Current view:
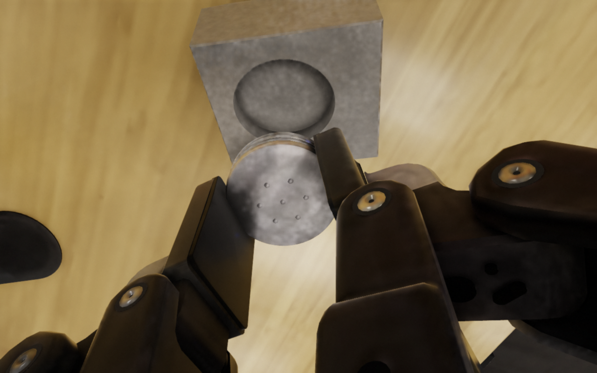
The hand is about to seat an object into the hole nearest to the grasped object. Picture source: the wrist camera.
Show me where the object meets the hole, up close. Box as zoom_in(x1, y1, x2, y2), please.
zoom_in(90, 0, 400, 310)
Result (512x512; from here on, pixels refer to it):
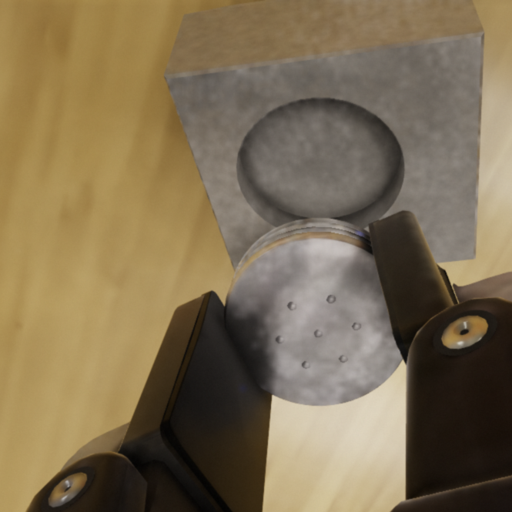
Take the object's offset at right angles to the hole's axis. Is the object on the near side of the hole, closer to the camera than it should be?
No
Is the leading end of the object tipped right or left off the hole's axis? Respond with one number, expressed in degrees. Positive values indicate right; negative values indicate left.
1
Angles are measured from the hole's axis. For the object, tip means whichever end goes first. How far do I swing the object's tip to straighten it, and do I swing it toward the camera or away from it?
23°, toward the camera
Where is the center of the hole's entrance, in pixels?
(320, 174)
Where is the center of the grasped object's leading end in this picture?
(319, 304)
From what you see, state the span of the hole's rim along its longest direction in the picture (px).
168 px
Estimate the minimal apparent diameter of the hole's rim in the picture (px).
140 px
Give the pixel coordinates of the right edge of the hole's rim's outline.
(404, 175)
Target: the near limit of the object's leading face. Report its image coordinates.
(320, 217)
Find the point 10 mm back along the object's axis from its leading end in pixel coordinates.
(318, 331)
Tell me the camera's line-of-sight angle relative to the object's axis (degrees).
25°
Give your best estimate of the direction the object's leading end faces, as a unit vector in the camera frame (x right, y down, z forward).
[-0.02, -0.42, 0.91]
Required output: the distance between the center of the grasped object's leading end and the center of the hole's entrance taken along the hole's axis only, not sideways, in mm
29 mm
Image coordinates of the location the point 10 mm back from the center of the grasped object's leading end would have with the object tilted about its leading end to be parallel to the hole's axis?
(319, 350)
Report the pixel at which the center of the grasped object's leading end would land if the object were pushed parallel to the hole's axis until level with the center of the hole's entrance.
(319, 198)
